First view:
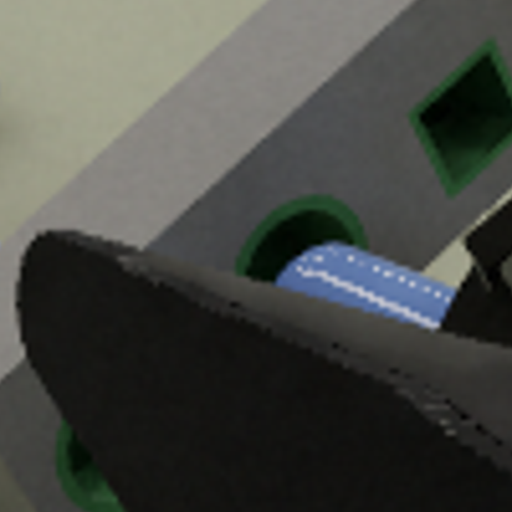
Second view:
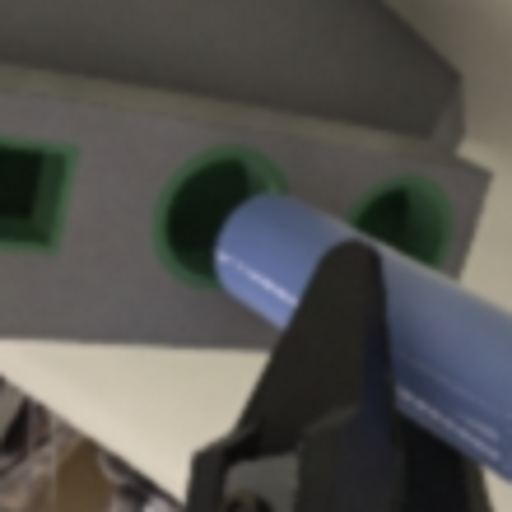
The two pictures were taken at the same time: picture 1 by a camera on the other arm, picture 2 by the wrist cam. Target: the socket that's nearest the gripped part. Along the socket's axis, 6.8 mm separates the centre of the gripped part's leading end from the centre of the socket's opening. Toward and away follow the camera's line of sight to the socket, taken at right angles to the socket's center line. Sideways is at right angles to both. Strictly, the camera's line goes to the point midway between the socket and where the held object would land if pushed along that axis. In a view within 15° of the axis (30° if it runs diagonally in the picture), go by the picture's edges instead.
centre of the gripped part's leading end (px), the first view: (313, 300)
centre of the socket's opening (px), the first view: (299, 277)
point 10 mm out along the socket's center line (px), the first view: (357, 294)
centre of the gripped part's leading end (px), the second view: (261, 245)
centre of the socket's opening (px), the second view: (223, 219)
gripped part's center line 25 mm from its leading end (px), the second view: (354, 301)
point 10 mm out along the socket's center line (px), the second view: (249, 240)
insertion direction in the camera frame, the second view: [-0.52, -0.38, 0.77]
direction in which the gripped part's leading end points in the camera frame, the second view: [-0.60, -0.34, 0.72]
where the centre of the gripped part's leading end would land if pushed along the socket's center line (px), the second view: (243, 231)
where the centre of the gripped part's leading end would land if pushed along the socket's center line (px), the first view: (275, 288)
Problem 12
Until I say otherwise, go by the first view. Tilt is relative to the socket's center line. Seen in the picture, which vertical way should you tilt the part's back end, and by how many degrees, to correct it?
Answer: Up, 6°
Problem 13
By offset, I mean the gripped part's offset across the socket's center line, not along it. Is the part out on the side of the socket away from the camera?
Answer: No
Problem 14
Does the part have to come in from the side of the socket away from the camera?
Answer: No
